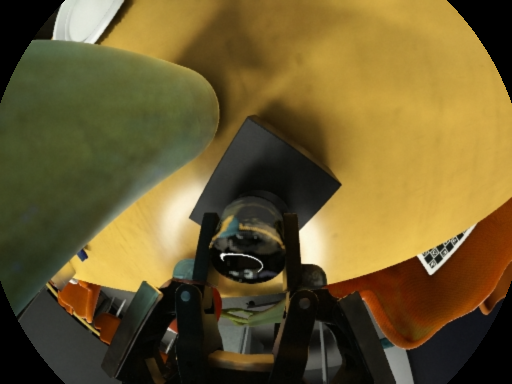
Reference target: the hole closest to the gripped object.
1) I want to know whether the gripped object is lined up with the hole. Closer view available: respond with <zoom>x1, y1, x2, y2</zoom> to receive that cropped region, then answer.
<zoom>190, 160, 320, 290</zoom>
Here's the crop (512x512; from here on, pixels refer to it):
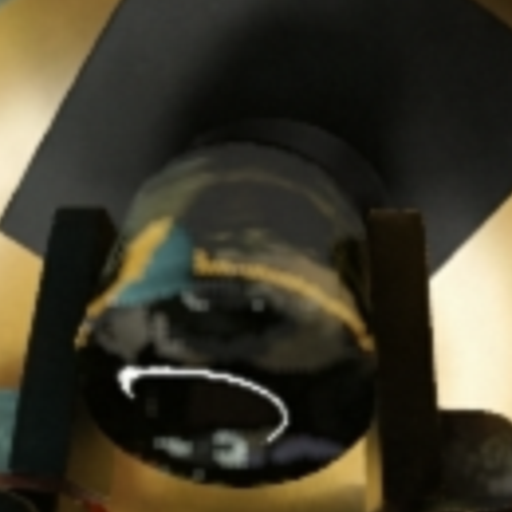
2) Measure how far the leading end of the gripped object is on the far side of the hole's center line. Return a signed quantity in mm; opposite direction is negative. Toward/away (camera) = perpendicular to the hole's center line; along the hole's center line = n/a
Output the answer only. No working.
0.6
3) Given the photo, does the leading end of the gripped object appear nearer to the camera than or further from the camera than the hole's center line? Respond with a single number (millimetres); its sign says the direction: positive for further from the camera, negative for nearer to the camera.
0.6
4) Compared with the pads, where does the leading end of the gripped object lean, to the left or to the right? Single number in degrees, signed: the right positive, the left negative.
-1.2
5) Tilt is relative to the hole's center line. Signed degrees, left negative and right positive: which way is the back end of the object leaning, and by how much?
+4.0°
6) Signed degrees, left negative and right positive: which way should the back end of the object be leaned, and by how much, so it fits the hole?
-4.0°
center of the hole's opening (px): [273, 227]
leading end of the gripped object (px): [245, 242]
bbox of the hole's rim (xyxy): [155, 118, 393, 318]
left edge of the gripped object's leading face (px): [130, 221]
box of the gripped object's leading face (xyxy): [130, 138, 362, 329]
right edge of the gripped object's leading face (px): [359, 261]
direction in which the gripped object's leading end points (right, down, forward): [0.05, -0.44, 0.90]
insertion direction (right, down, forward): [0.12, -0.43, 0.90]
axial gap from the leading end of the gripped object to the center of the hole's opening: 4.8 mm
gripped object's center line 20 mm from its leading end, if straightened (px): [225, 327]
